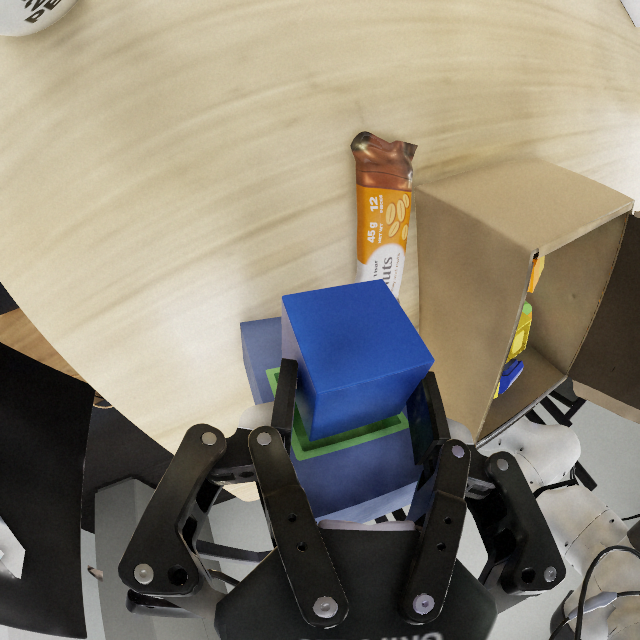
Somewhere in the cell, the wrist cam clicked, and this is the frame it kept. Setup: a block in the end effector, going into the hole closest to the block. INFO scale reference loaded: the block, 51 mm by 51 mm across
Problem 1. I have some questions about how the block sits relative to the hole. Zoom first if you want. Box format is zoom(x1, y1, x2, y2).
zoom(220, 210, 490, 480)
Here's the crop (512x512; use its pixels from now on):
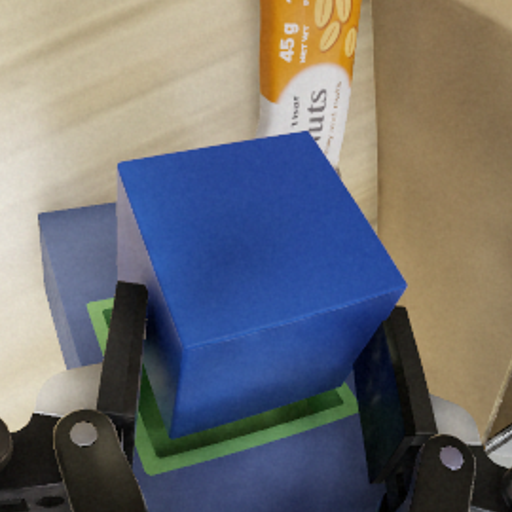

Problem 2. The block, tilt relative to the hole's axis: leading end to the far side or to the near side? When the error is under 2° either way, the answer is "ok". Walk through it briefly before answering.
Leading end at (227, 335)
50 mm back along its center line: (257, 223)
If it were straight, that would be at (252, 189)
The difference has a component of 27.7 px to the near side
At about 2.5 px/mm, that's 27.7 / 2.5 = 11.1 mm
Its back end leans asin(11.1 / 50) = 13° that way, so its leading end points to the far side
Final answer: far side

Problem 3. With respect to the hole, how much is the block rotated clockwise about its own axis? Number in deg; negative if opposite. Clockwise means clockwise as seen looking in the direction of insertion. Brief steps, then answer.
Across its leading end, its midline runs from (140, 357) to (306, 313)
Matched to the hole, that would run from (140, 358) to (306, 313)
So it's rolled about 0°
Final answer: 0

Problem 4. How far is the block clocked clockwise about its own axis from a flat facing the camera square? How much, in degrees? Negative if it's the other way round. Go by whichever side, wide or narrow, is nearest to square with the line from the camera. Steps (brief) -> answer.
Across its leading end, its midline runs from (140, 357) to (306, 313)
Square to the camera, that would run from (141, 311) to (313, 358)
So it's rolled about 34° counterclockwise
Final answer: -34
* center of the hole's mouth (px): (218, 356)
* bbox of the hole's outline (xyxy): [101, 278, 345, 459]
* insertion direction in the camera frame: [-0.08, 0.81, 0.58]
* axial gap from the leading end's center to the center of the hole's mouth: 9.9 mm
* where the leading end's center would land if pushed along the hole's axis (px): (223, 358)
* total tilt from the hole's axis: 13°
